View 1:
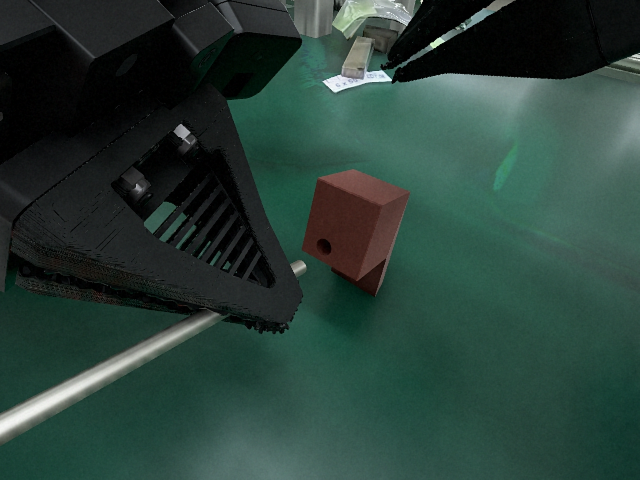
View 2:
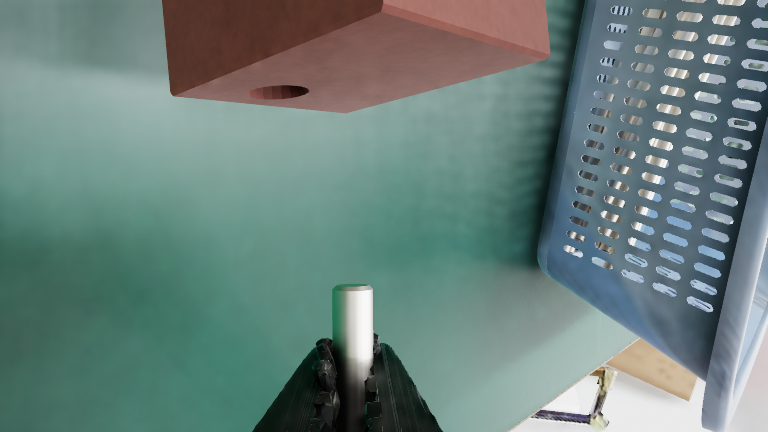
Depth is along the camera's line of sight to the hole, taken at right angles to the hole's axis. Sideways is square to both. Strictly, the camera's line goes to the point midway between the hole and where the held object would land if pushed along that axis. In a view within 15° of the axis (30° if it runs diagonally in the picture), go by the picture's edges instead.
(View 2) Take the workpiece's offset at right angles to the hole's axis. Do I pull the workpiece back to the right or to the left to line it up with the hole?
left

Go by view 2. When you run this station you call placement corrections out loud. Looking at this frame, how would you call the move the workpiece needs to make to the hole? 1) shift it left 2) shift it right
1

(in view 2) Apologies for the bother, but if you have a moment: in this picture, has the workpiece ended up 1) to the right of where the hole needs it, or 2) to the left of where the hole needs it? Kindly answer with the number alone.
1

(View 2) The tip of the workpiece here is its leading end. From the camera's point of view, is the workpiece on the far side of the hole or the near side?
The far side

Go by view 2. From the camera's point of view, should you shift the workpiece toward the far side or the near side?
The near side

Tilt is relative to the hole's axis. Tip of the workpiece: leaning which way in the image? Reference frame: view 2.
Right

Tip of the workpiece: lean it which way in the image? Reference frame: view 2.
Left
